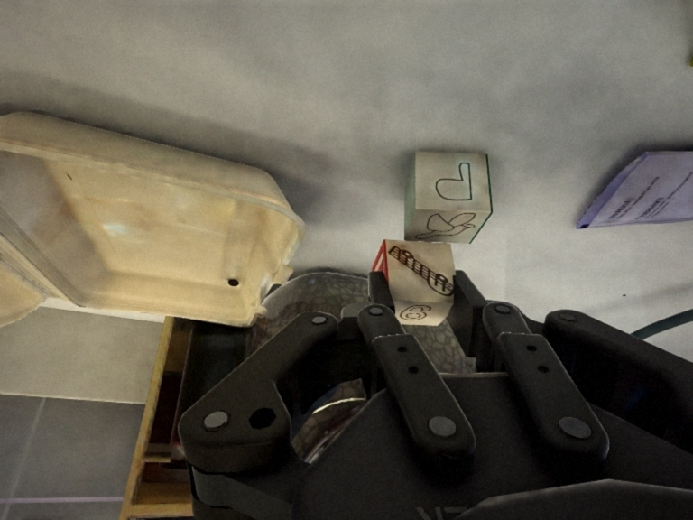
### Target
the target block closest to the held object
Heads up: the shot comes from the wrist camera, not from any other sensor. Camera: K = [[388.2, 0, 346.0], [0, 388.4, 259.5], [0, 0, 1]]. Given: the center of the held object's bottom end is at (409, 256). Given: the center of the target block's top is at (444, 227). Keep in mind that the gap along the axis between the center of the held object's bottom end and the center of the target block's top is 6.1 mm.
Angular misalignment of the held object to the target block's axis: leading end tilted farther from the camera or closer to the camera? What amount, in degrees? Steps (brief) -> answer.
Leading end at (409, 256)
20 mm back along its center line: (412, 295)
If it were straight, that would be at (409, 296)
The difference has a component of 1.1 px closer to the camera
At about 0.7 px/mm, that's 1.1 / 0.7 = 1.6 mm
Its back end leans asin(1.6 / 20) = 5° that way, so its leading end points farther from the camera
Answer: 5° farther
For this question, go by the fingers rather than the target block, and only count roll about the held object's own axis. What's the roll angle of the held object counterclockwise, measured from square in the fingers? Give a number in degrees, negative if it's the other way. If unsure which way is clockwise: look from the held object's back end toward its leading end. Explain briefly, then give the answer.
Across its leading end, its midline runs from (377, 254) to (440, 258)
Square in the fingers, that would run from (376, 256) to (441, 256)
So it's rolled about 7° clockwise
Answer: -7
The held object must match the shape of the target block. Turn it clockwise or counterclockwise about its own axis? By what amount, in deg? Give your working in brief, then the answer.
Across its leading end, its midline runs from (377, 254) to (440, 258)
Matched to the target block, that would run from (376, 256) to (441, 256)
So it's rolled about 6° clockwise
Answer: 6° counterclockwise
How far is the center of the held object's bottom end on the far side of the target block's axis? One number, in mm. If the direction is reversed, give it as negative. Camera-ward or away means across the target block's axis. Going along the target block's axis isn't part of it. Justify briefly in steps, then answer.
Leading end at (409, 256), target block at (444, 227)
Gap along the axis ≈ 6.1 mm
Pushed straight on, it lands at (408, 244)
Its miss has a component of 15.3 px farther from the camera
Scale that way ≈ 0.98 px/mm
Offset = 15.3 / 0.98 = 15.6 mm
Answer: 15.6
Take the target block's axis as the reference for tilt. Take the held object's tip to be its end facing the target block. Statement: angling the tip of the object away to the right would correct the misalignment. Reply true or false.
true
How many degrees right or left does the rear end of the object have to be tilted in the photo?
4° left.
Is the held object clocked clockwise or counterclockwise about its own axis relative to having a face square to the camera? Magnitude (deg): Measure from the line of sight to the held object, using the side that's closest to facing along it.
17° clockwise
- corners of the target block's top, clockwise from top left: (414, 208), (493, 212), (470, 244), (403, 241)
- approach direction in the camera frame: [0.05, -0.92, 0.39]
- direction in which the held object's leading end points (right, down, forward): [0.00, -0.88, 0.47]
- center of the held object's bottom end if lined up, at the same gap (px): (445, 240)
